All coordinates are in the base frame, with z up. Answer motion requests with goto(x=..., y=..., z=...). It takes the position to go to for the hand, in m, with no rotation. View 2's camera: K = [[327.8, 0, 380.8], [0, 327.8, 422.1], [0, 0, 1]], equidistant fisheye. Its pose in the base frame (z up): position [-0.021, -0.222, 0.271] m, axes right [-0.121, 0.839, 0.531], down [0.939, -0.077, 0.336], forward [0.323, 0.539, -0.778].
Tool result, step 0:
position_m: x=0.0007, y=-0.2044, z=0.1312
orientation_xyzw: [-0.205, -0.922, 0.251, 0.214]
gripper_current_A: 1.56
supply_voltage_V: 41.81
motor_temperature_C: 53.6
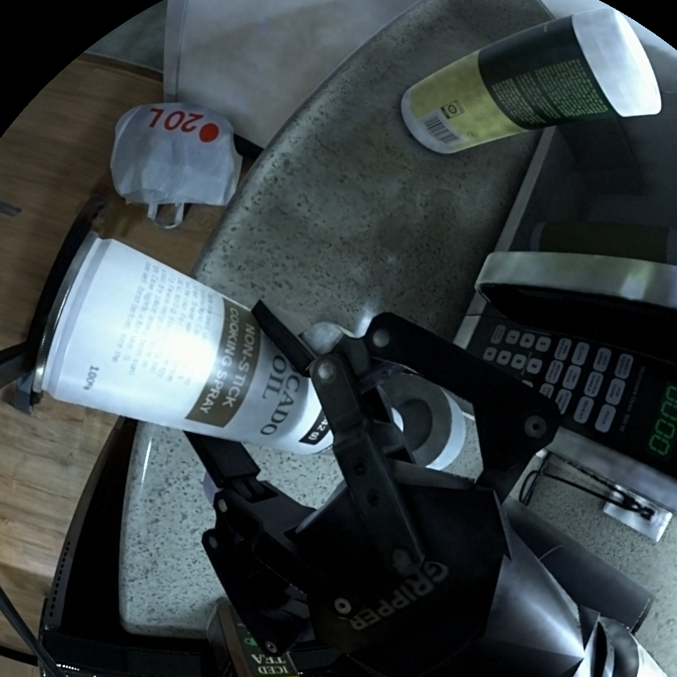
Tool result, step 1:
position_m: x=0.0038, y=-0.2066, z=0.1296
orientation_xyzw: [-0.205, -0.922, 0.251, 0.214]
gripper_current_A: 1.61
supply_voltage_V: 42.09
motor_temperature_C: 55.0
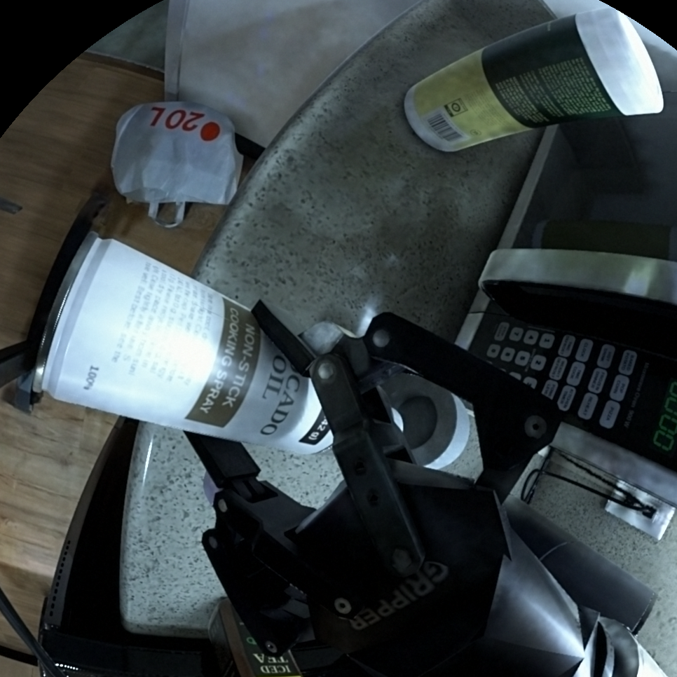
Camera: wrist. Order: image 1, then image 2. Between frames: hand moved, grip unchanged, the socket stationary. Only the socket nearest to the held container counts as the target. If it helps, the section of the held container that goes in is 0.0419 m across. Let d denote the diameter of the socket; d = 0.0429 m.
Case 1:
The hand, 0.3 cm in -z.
goto(x=0.0038, y=-0.2066, z=0.1266)

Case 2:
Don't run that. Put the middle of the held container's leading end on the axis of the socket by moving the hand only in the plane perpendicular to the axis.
goto(x=-0.0068, y=-0.1972, z=0.1387)
